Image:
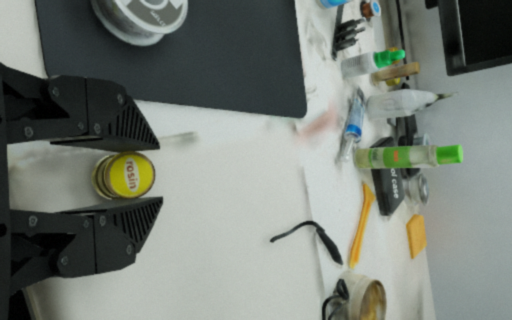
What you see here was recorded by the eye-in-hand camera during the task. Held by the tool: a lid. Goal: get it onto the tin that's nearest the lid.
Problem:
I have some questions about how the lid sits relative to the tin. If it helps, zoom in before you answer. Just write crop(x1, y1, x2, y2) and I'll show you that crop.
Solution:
crop(70, 120, 170, 220)
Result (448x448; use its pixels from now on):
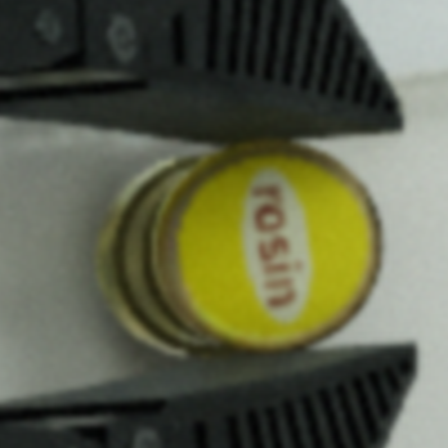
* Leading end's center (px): [266, 247]
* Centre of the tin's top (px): [238, 253]
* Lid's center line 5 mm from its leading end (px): [272, 246]
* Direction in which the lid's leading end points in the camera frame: [-0.49, 0.07, 0.87]
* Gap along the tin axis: 4.5 mm
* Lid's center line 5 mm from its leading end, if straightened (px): [281, 246]
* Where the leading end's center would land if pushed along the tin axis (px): [253, 248]

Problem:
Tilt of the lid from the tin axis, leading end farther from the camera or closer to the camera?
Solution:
Farther

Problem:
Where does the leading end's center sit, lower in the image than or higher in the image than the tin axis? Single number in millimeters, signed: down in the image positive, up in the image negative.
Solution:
-0.6
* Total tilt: 16 deg
